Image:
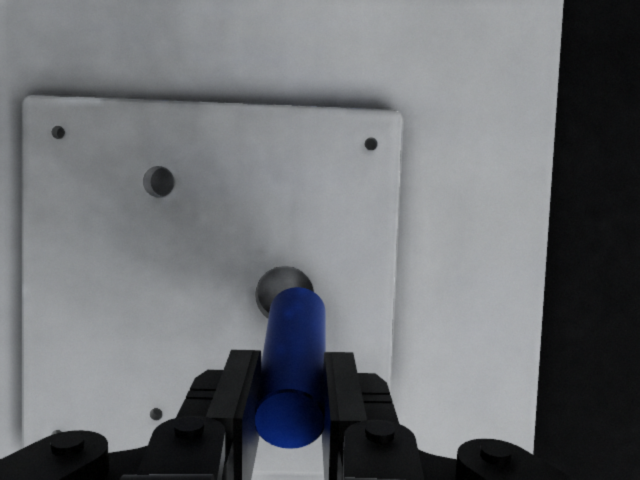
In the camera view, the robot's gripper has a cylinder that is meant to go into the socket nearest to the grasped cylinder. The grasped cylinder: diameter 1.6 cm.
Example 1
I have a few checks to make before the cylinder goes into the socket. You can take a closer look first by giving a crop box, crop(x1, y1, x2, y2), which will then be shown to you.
crop(170, 190, 440, 460)
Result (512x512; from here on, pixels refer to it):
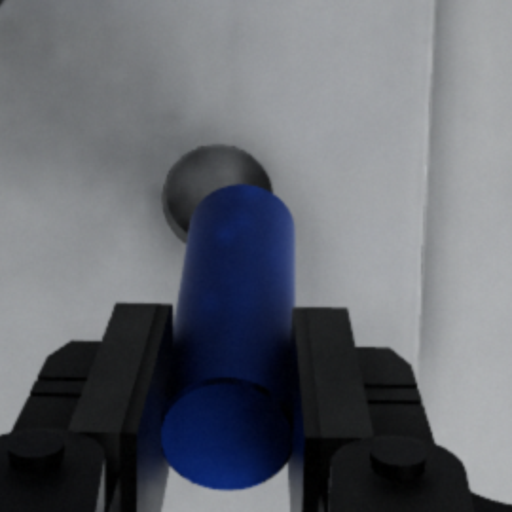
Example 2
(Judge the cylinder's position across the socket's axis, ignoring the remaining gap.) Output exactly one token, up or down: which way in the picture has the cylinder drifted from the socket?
down
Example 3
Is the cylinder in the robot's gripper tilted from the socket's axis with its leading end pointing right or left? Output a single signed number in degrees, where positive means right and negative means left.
2
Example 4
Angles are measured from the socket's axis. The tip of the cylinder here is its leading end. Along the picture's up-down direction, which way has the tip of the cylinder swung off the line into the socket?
Upward
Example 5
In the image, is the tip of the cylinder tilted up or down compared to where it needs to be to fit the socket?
up
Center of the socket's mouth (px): [217, 199]
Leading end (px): [242, 230]
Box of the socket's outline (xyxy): [162, 144, 272, 253]
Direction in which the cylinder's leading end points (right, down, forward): [0.01, -0.39, 0.92]
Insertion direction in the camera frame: [-0.02, -0.09, 1.00]
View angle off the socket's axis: 10 degrees
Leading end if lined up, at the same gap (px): [216, 206]
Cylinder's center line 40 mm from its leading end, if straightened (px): [238, 295]
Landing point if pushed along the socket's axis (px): [242, 222]
